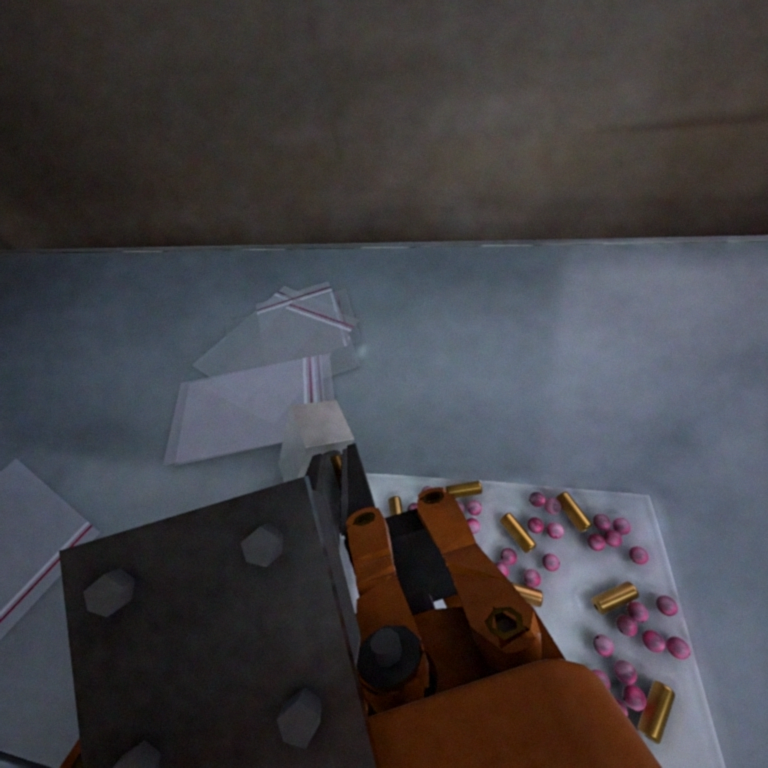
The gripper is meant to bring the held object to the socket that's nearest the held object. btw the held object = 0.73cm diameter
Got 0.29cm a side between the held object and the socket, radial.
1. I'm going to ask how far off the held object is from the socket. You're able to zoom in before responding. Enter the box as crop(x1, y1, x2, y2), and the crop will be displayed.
crop(290, 390, 390, 490)
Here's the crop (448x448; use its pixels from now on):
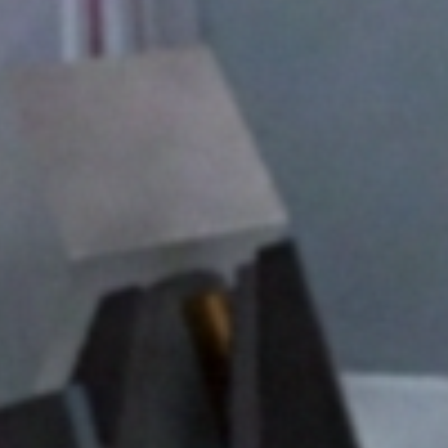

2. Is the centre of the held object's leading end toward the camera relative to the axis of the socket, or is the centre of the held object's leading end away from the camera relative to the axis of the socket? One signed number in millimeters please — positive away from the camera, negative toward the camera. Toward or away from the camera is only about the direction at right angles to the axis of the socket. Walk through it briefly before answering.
Leading end at (198, 307), socket at (175, 304)
Gap along the axis ≈ 6.0 mm
Pushed straight in, it lands at (180, 263)
Its miss has a component of 36.0 px toward the camera
Scale that way ≈ 4.52 px/mm
Offset = 36.0 / 4.52 = 8.0 mm
=> -8.0

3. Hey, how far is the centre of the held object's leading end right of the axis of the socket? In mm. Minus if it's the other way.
2.2

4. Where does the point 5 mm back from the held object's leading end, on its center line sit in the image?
(213, 346)

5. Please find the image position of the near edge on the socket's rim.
(164, 277)

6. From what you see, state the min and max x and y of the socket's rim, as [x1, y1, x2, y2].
[120, 269, 229, 339]

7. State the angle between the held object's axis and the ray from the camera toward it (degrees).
61

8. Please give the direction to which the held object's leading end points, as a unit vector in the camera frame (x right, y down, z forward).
[-0.40, -0.71, 0.58]

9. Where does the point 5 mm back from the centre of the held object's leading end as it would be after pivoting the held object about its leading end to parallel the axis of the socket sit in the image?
(213, 345)
